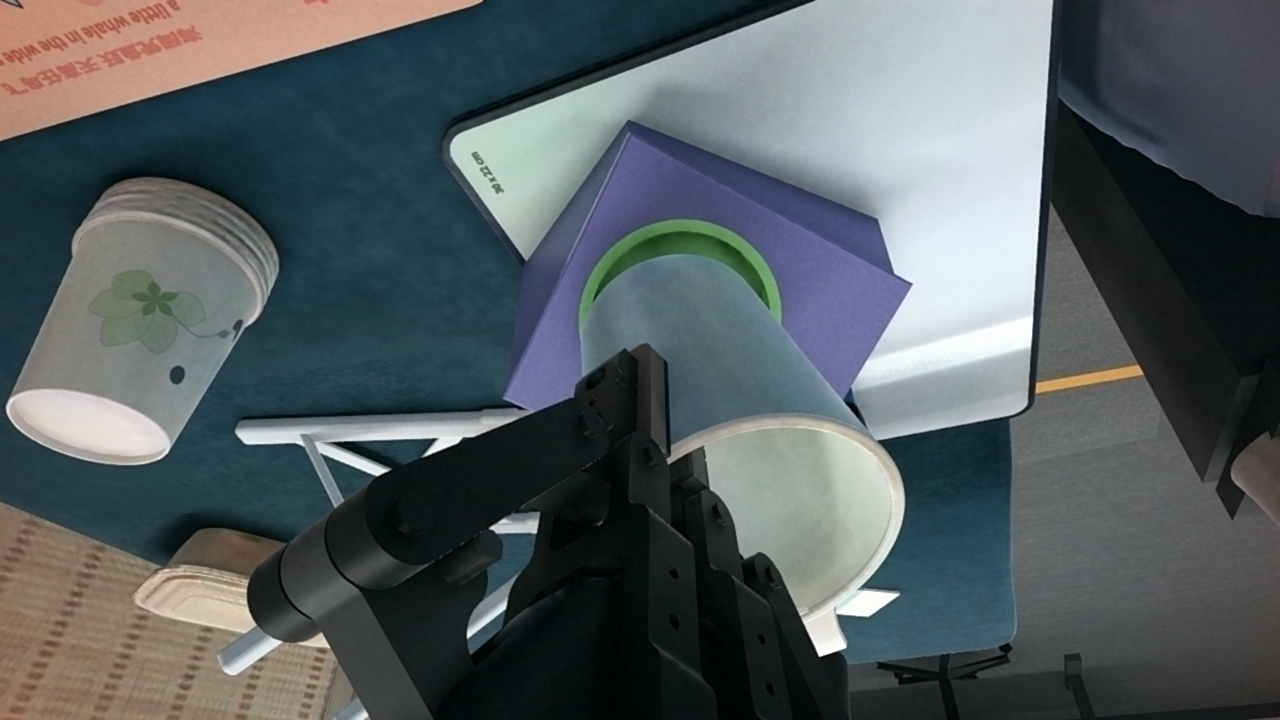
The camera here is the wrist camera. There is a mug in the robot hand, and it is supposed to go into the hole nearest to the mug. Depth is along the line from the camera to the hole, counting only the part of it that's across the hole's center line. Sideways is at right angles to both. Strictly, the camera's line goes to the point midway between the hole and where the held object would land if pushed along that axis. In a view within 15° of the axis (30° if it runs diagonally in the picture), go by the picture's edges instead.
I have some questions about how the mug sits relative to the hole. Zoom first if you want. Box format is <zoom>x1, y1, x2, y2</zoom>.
<zoom>350, 130, 920, 700</zoom>
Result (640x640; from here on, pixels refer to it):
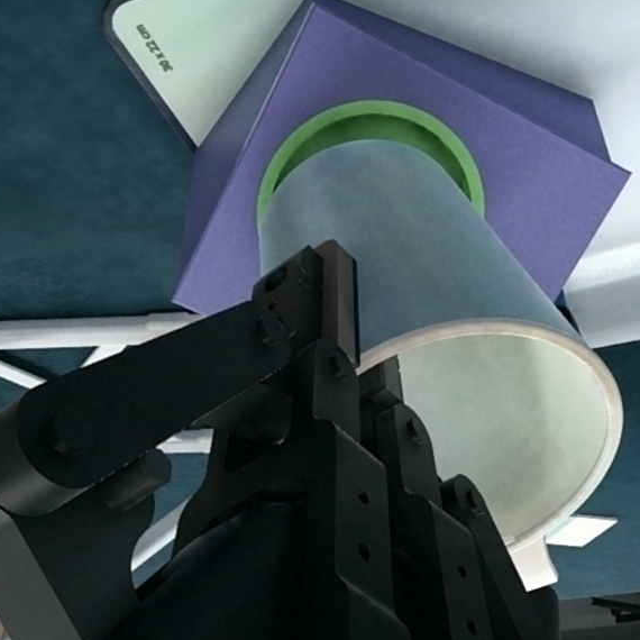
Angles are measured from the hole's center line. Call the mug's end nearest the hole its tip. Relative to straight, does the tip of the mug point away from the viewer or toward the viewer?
toward
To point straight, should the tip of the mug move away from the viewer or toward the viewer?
away
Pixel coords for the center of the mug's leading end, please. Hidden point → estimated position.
(360, 230)
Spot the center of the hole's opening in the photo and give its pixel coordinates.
(371, 216)
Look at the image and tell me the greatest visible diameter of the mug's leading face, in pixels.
202 px
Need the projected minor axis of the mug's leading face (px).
168 px
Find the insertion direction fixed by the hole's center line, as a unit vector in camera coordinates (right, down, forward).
[-0.07, -0.28, 0.96]
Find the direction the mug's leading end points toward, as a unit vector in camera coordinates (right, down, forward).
[-0.16, -0.54, 0.82]
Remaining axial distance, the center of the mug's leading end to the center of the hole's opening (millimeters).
10.2 mm
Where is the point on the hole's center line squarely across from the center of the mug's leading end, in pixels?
(375, 223)
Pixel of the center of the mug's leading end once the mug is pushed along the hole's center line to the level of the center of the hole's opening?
(357, 222)
